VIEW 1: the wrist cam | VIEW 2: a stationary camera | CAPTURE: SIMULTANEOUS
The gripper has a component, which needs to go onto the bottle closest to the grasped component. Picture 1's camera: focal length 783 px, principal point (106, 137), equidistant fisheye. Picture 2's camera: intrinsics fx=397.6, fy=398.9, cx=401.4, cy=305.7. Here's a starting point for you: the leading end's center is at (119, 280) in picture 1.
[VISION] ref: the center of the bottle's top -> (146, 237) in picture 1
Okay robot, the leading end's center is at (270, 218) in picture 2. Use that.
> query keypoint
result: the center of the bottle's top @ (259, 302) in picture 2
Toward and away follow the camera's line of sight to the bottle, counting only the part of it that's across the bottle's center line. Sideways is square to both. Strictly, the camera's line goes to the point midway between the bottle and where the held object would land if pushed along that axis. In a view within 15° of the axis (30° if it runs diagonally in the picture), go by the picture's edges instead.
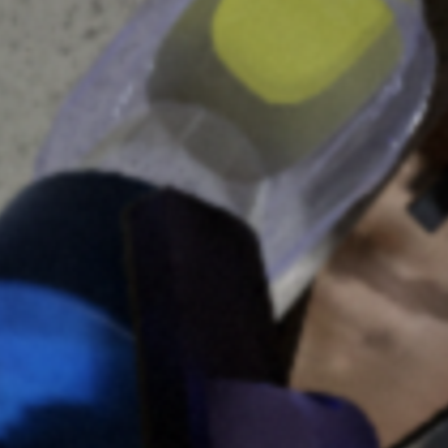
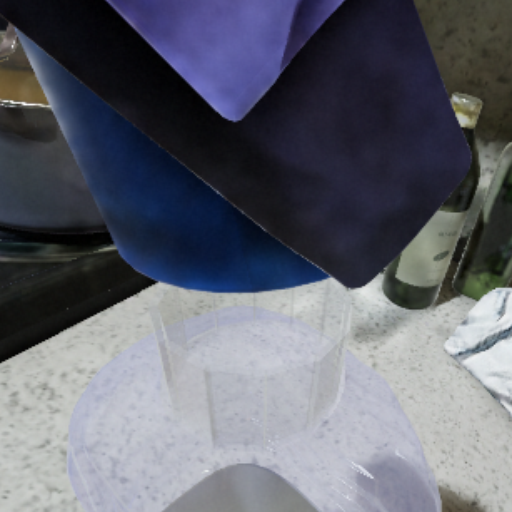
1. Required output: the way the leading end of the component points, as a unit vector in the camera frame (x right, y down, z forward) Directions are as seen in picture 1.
[0.35, -0.49, 0.80]
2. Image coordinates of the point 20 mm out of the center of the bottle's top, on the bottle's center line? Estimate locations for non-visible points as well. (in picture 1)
(108, 292)
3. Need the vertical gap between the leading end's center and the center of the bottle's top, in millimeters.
19.0 mm
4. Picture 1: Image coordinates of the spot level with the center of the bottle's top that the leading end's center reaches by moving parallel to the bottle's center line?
(154, 229)
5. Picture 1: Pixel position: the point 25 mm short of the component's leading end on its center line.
(55, 396)
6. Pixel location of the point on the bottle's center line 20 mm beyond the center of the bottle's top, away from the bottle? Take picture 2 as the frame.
(260, 206)
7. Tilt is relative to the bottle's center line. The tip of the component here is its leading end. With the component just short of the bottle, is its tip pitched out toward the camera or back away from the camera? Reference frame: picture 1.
Out toward the camera
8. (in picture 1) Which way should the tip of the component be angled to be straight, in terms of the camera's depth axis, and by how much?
Away from the camera, 10°
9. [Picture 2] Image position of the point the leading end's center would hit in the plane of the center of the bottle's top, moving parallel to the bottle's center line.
(268, 308)
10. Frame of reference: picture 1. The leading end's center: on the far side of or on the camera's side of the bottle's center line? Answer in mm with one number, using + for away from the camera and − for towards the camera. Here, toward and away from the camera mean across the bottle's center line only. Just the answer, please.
-2.4
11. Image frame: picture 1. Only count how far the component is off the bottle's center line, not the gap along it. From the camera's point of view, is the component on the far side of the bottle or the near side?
The near side
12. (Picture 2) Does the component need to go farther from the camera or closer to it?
Farther from the camera, by 1.8 mm.
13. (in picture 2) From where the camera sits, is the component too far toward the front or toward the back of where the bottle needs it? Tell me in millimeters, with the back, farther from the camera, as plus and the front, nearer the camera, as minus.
-1.8 mm
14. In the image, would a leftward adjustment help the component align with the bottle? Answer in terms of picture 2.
Yes
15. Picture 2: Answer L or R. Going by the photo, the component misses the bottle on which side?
R
